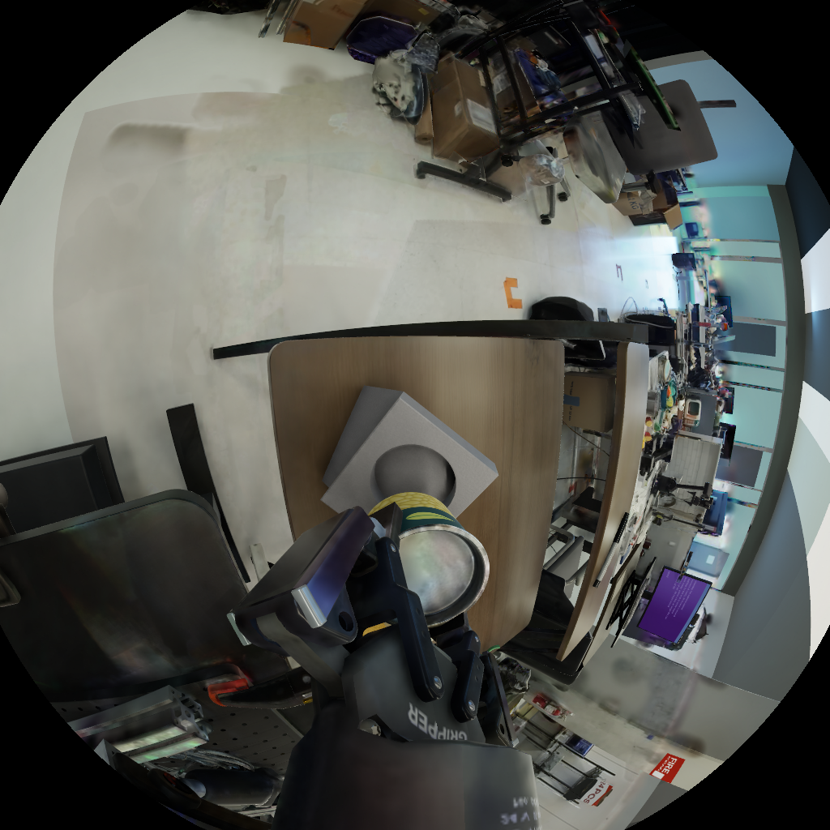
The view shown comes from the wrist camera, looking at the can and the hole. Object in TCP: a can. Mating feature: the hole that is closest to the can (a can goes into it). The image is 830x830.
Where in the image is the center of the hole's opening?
(412, 485)
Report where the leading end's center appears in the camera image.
(408, 536)
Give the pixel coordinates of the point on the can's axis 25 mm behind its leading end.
(416, 554)
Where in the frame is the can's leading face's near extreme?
(415, 491)
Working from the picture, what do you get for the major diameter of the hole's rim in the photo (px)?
86 px
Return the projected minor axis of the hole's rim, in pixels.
76 px
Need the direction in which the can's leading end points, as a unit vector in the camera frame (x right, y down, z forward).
[-0.20, -0.08, 0.98]
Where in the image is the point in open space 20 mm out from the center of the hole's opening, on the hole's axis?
(409, 498)
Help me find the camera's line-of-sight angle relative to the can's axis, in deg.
28.3°
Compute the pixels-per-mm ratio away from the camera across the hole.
1.2
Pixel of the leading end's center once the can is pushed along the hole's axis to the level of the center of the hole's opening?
(413, 507)
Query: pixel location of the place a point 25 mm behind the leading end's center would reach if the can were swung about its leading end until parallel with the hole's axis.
(403, 560)
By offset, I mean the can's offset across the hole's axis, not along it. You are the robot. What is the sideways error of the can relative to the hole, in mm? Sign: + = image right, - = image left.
+4.5 mm
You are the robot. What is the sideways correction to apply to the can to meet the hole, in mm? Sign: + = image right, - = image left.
-4.5 mm
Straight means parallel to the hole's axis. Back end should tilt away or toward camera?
away
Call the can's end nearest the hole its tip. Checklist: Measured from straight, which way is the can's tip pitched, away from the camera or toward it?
The tip is pitched 12.8° away from the camera.
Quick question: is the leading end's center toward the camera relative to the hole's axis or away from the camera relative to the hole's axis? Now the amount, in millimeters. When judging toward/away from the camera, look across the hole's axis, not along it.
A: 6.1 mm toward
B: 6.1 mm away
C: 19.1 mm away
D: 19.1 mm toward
C
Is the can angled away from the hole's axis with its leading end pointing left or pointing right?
left
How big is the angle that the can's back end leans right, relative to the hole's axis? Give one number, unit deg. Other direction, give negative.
14.8
